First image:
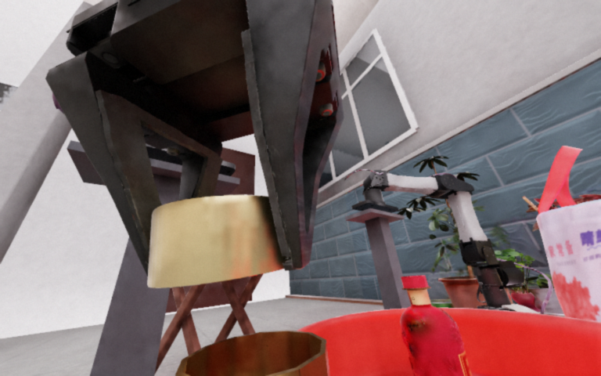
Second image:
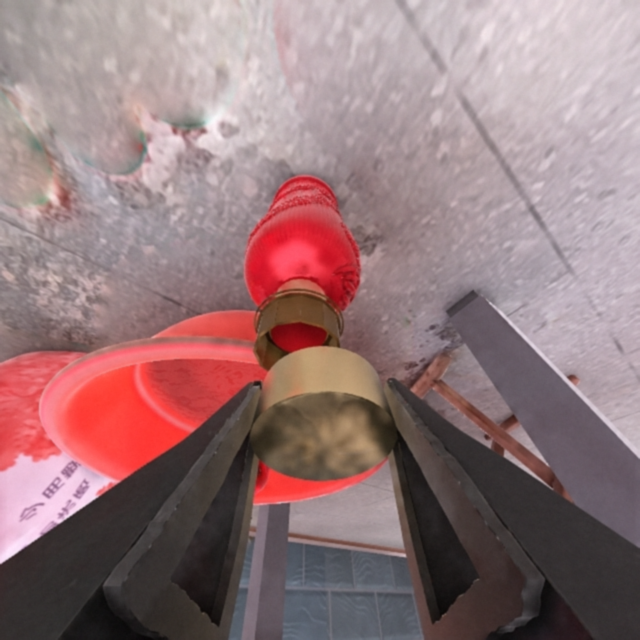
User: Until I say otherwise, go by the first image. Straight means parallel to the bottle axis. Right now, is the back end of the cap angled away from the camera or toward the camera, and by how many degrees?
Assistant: Toward the camera, 7 degrees

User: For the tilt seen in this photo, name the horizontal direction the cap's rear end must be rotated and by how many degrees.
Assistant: Right, 4°

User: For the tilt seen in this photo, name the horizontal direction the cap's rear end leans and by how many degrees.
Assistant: Left, 4°

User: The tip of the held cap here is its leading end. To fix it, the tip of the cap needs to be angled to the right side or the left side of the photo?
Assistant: It needs to be angled to the left side.

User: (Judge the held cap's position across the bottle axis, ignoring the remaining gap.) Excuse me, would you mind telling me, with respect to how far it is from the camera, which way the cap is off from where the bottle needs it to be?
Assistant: Too far from the camera

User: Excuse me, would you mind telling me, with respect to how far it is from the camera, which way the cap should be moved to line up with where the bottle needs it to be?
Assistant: Nearer the camera

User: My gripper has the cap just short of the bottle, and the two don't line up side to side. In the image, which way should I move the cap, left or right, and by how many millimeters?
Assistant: Right, 9.1 mm

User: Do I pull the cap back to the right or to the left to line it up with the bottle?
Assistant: right
